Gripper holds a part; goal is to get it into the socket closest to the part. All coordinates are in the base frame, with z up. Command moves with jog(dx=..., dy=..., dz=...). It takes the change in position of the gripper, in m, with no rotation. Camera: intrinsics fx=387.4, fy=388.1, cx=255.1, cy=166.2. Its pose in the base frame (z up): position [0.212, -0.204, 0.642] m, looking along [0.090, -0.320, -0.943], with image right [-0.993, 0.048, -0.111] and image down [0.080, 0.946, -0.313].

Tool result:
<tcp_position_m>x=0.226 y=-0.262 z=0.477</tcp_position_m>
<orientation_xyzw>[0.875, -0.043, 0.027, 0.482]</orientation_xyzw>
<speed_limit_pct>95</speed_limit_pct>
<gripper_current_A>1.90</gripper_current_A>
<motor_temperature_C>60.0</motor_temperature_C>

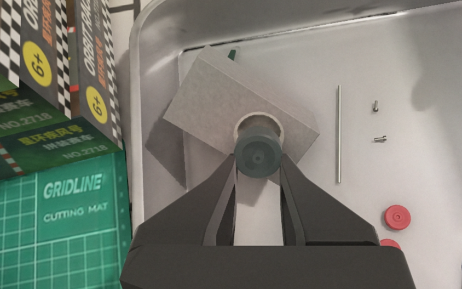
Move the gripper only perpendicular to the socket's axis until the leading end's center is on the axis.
jog(dx=0.000, dy=0.000, dz=0.000)

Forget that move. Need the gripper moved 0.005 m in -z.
jog(dx=0.000, dy=0.000, dz=-0.005)
